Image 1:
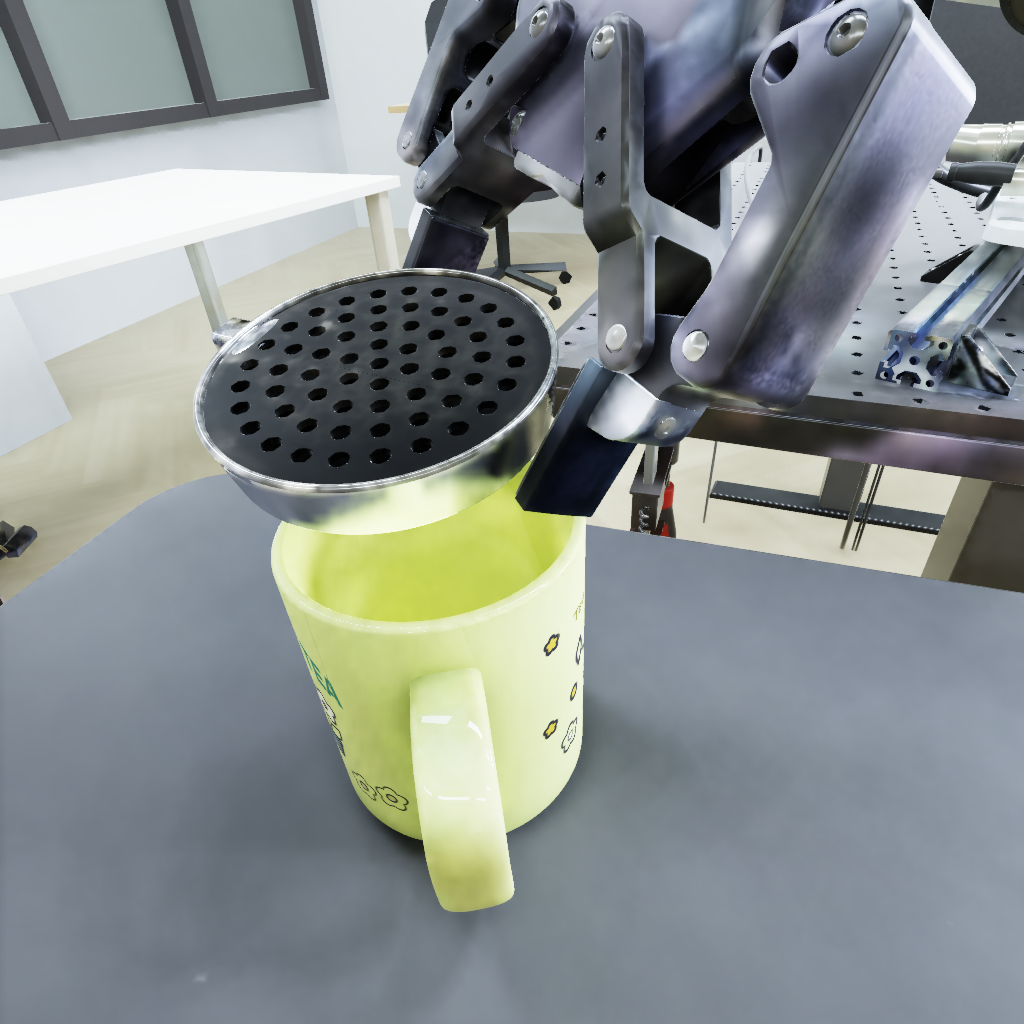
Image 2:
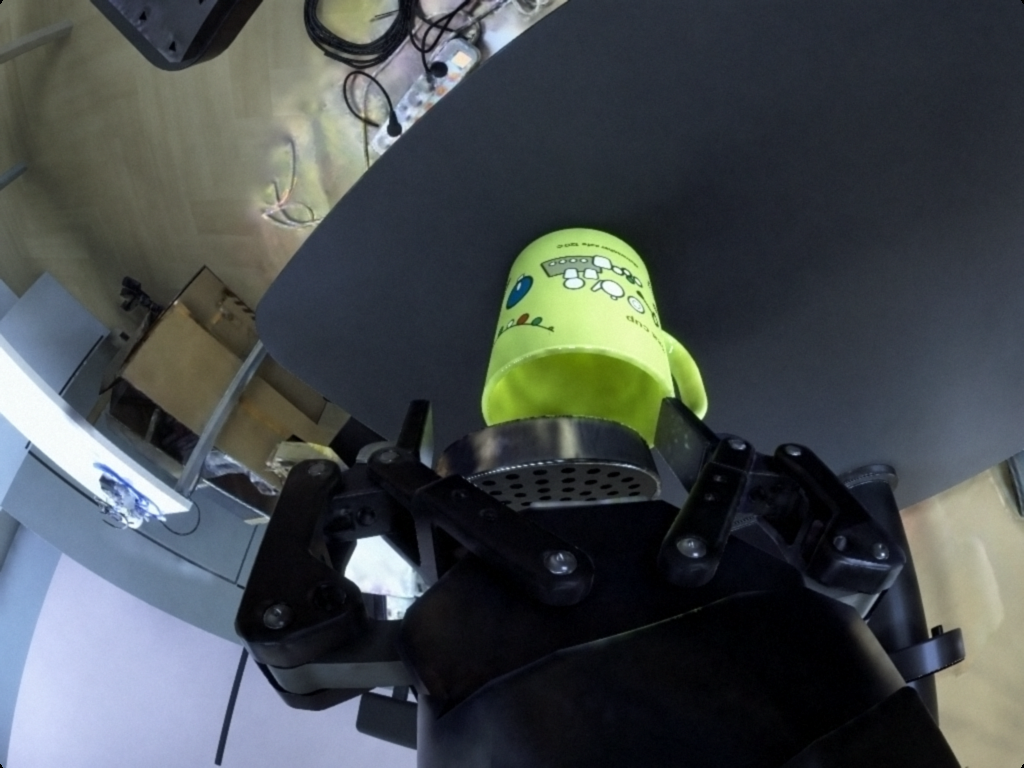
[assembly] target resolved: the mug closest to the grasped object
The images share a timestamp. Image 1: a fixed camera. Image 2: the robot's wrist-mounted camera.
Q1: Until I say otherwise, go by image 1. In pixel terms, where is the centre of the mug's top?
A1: [430, 517]
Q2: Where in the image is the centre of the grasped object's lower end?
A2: [394, 414]
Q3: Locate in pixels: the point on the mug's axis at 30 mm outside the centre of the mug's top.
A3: [414, 419]
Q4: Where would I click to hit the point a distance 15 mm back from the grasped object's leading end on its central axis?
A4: [381, 368]
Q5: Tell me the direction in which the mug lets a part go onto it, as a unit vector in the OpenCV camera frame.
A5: [0.06, 0.81, 0.58]
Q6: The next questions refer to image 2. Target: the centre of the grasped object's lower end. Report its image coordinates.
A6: [543, 466]
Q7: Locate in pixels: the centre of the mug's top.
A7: [579, 418]
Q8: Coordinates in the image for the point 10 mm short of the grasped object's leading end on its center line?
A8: [545, 489]
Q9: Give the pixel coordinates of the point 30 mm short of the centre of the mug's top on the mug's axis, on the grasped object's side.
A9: [578, 478]
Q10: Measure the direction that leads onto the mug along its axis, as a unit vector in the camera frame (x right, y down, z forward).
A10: [0.10, -0.74, 0.66]
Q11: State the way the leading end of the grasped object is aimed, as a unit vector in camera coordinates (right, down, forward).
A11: [-0.06, -0.83, 0.56]
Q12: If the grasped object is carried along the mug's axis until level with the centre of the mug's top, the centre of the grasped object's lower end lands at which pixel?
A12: [546, 416]
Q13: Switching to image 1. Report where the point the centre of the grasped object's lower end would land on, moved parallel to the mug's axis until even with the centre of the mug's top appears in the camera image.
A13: [408, 493]
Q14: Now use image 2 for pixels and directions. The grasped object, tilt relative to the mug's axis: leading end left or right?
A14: Left
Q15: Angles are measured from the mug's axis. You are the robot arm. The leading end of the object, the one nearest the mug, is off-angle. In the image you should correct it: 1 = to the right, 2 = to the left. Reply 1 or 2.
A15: 1
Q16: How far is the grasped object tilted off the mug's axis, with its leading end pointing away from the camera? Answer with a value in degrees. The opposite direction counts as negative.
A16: -8
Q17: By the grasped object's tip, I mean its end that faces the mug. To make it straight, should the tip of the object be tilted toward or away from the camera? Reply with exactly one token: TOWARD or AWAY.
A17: AWAY
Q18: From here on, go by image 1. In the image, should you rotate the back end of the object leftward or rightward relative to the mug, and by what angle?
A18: Rightward, 4°
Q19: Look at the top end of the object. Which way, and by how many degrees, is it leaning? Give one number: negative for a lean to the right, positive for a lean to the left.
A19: +4°
